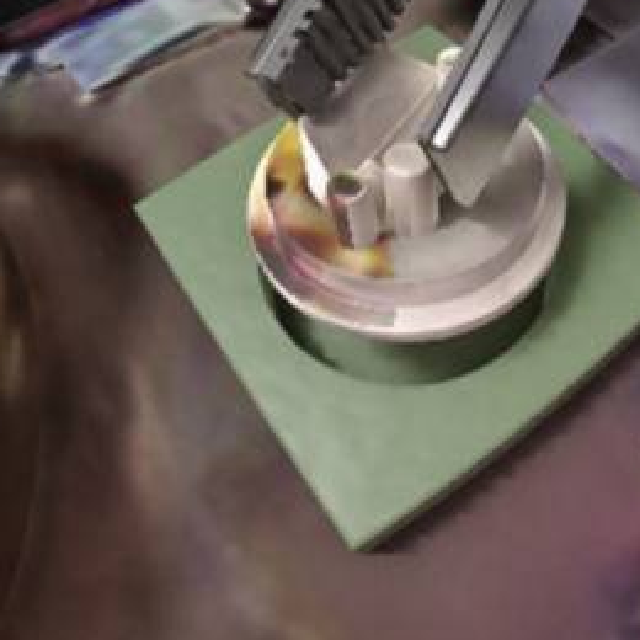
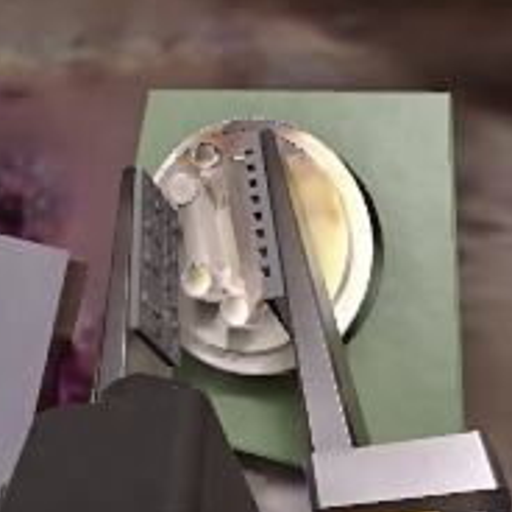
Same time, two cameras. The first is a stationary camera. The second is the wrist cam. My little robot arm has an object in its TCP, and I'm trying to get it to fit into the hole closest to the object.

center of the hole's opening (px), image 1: (406, 238)
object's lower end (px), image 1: (406, 199)
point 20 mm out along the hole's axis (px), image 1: (402, 187)
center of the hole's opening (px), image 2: (262, 241)
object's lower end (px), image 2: (249, 237)
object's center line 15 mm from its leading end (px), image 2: (236, 231)
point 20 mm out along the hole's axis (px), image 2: (242, 230)
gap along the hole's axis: 14.5 mm
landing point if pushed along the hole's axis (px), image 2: (263, 244)
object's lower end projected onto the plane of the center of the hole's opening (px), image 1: (408, 235)
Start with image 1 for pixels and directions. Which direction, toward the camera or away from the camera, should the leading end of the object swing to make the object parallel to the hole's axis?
away
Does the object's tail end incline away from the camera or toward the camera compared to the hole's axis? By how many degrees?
away, 4.4 deg
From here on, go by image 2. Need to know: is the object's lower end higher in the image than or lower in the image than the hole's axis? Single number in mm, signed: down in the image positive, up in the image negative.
0.8
